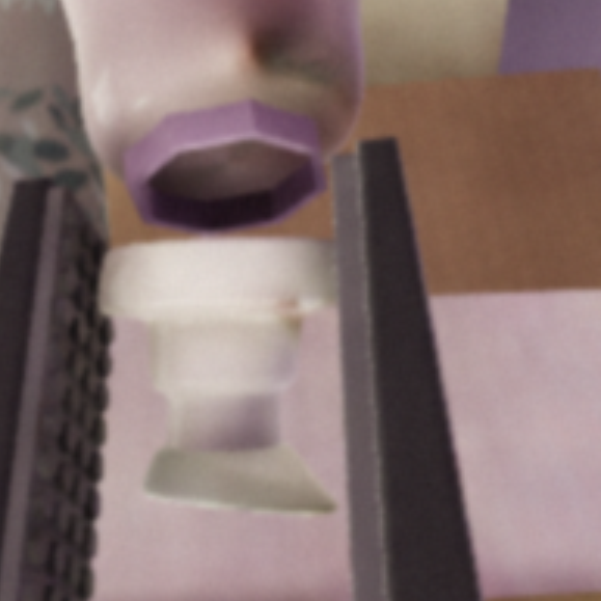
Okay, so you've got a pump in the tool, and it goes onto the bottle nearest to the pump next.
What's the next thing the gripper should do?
Tilt the pump's rear end 5.4 degrees right and 20.0 degrees towards the camera, pivoting on its leading end. Then push it straight on.
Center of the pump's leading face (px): (231, 246)
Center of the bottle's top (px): (230, 189)
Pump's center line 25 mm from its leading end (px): (236, 463)
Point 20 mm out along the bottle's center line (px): (248, 339)
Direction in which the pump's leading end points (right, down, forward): [-0.03, -0.96, 0.29]
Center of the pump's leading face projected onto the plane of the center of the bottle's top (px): (224, 189)
